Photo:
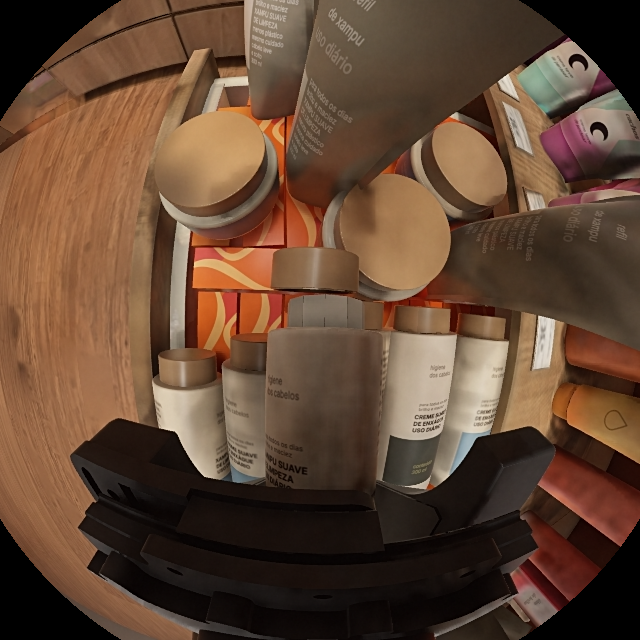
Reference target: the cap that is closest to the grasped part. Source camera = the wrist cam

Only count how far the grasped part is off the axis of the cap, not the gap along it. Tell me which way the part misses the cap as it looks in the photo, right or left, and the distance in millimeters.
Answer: Right, 6 millimeters

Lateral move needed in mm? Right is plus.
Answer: -6 mm

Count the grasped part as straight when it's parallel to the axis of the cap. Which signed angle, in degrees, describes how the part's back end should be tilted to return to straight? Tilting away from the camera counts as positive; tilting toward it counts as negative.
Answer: +13°

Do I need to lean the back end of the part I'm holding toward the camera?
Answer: No.
